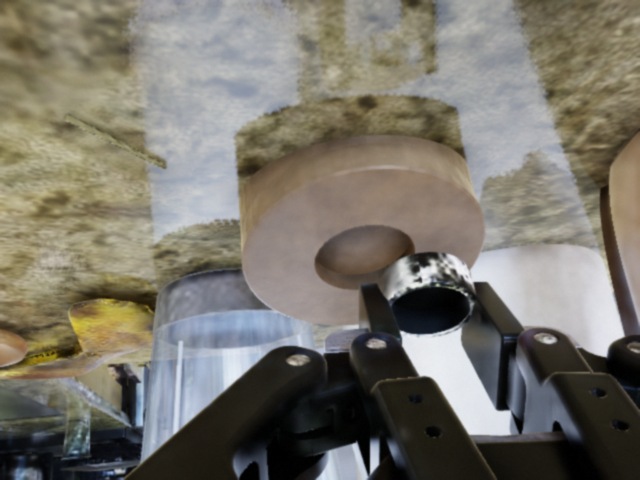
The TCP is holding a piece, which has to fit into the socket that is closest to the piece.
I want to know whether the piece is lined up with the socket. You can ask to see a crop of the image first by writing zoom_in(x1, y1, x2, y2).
zoom_in(260, 30, 610, 380)
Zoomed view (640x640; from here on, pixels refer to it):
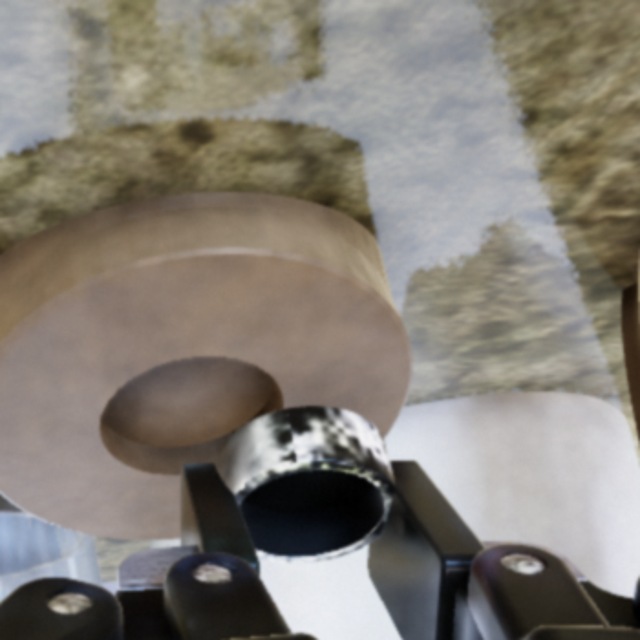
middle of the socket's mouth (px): [191, 419]
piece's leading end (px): [299, 460]
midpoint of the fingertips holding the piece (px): [295, 513]
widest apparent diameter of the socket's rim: 186 px
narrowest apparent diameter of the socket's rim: 115 px
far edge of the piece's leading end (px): [308, 508]
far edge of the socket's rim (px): [207, 471]
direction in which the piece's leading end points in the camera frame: [-0.02, -0.74, 0.67]
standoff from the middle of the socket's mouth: 15.7 mm
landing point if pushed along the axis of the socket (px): [278, 389]
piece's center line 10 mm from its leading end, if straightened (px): [313, 510]
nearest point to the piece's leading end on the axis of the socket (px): [207, 491]
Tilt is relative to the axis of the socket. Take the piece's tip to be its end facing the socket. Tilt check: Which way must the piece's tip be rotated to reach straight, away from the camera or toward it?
The tip must be rotated 3° toward the camera.
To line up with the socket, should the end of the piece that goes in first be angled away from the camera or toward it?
toward
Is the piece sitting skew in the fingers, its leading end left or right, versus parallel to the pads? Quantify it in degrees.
0°
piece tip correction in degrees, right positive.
-5
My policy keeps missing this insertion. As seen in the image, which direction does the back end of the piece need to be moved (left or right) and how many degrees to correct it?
Right, 5 degrees
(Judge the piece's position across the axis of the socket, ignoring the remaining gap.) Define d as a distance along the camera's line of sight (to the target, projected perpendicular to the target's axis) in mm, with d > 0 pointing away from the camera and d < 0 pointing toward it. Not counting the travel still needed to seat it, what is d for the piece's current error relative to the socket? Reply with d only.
-2.5
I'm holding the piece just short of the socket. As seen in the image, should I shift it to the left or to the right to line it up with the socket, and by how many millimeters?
To the left, 16.1 mm
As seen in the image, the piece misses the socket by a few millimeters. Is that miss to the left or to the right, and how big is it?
To the right, 16.1 mm
